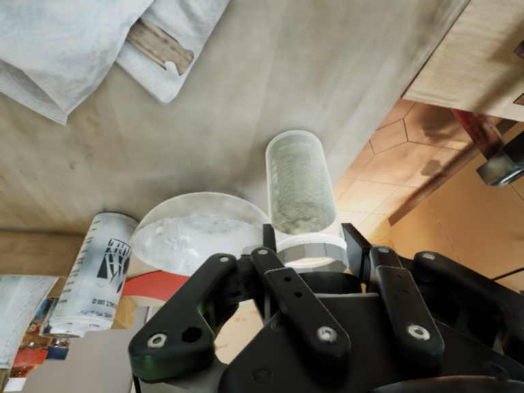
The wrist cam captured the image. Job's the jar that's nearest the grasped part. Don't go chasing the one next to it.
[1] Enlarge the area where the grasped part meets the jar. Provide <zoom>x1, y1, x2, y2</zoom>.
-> <zoom>270, 200, 430, 360</zoom>
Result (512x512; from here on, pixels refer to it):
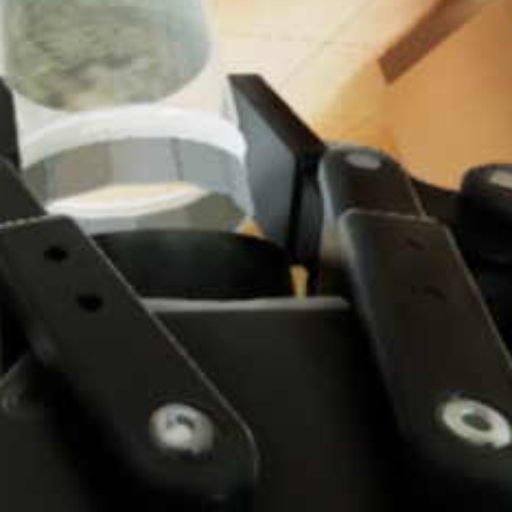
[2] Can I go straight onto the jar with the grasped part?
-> Not yet. Swing the grasped part's tail end 3 degrees towards the camera, pivoting on its leading end. Then push it straight on.
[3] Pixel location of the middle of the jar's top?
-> [130, 228]
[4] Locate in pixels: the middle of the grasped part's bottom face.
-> [140, 269]
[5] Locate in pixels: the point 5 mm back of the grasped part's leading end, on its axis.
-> [144, 298]
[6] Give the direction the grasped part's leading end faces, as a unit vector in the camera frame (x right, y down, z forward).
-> [-0.01, -0.84, 0.55]
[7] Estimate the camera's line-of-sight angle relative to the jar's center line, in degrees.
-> 71
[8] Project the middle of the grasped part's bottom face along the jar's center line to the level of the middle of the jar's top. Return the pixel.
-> [134, 226]
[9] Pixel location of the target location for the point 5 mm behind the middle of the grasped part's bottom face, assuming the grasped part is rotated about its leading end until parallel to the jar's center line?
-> [145, 298]
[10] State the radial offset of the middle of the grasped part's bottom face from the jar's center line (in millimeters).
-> 0.9
